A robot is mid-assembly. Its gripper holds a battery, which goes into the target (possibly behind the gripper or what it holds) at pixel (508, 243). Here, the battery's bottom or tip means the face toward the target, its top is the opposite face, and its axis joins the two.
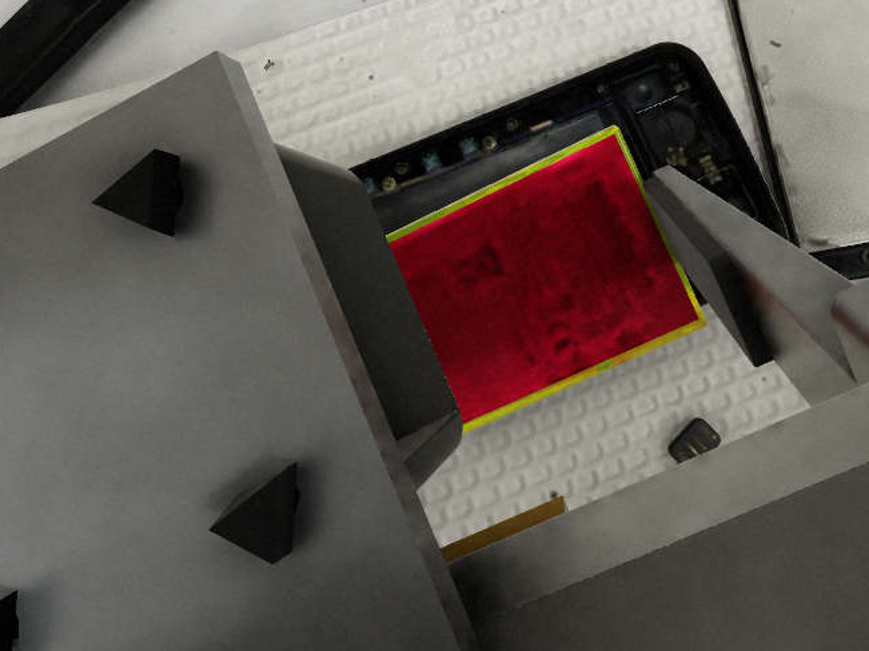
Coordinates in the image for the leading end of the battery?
(504, 297)
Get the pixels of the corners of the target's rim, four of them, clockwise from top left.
(208, 229), (688, 33), (800, 257), (303, 483)
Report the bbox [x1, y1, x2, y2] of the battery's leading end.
[300, 122, 704, 449]
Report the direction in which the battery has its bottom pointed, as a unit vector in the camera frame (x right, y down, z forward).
[-0.01, -0.26, 0.97]
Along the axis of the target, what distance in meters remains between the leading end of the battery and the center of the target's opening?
Hard to tell when looking along the axis: about 0.0160 to 0.0340 m. A look from the side would settle it.
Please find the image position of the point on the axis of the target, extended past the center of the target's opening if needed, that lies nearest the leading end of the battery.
(509, 233)
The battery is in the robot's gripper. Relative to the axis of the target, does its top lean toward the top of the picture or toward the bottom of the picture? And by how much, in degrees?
down, 24 degrees
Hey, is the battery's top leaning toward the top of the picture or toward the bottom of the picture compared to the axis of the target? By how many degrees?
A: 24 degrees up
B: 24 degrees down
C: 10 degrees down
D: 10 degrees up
B
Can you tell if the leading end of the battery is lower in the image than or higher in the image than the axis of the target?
lower
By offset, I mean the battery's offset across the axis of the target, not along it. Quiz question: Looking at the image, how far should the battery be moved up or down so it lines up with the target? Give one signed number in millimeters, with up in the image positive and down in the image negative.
+14.6 mm
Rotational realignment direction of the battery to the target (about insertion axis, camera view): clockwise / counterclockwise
clockwise
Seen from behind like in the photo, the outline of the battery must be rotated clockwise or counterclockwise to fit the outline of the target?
clockwise
